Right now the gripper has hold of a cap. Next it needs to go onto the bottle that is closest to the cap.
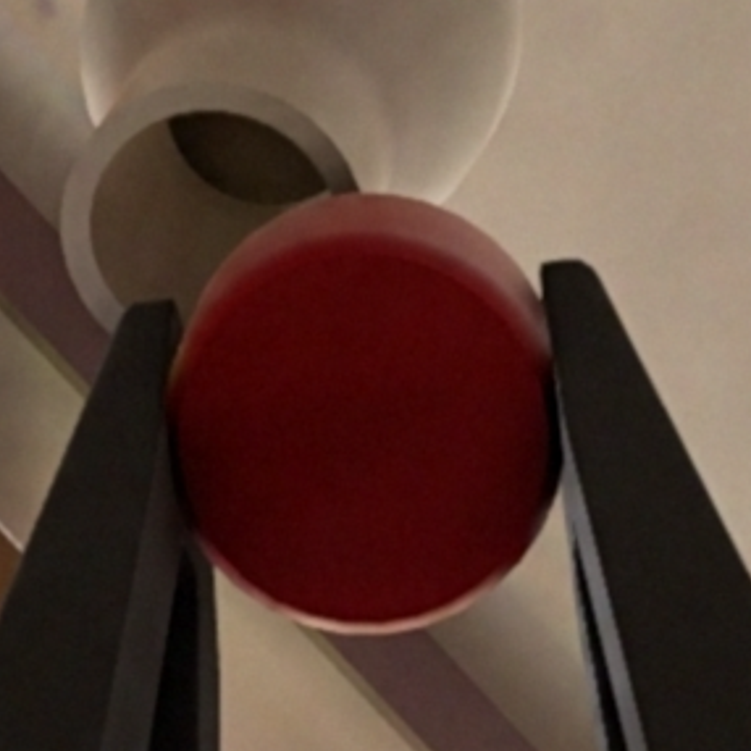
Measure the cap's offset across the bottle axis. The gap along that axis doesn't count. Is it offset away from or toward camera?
Away

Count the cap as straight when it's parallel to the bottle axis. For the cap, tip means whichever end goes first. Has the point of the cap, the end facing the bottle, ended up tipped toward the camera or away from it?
Away from it

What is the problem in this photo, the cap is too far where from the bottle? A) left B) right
B
